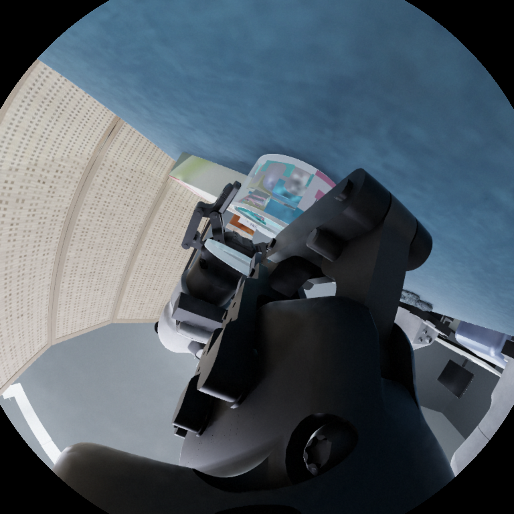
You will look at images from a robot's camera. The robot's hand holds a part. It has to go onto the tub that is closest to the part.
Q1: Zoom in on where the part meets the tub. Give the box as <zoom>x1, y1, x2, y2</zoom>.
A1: <zoom>160, 170, 350, 360</zoom>
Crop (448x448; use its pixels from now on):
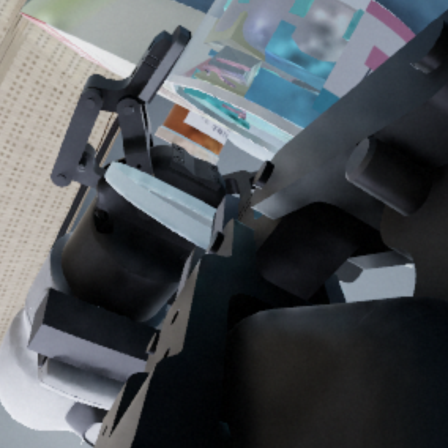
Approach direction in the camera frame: [0.48, -0.88, -0.05]
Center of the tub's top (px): (270, 141)
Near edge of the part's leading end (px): (224, 236)
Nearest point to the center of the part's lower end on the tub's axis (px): (226, 220)
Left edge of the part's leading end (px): (117, 161)
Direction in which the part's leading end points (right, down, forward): [0.48, -0.87, -0.04]

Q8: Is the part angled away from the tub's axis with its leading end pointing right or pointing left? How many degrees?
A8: 0°

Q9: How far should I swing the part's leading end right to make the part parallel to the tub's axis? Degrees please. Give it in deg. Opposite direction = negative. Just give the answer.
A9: 0
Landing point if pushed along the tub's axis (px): (275, 140)
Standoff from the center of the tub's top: 0.0372 m

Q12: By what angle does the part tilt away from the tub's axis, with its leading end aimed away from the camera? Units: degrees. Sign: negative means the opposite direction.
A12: +1
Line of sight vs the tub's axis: 84°

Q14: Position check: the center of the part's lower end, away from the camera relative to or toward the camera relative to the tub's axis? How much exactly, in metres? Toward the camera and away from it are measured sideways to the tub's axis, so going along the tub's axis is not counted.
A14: Can't tell exactly from this view: probably between 0.0200 m toward and 0.0040 m away. A closer look or another angle would help.
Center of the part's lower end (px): (229, 224)
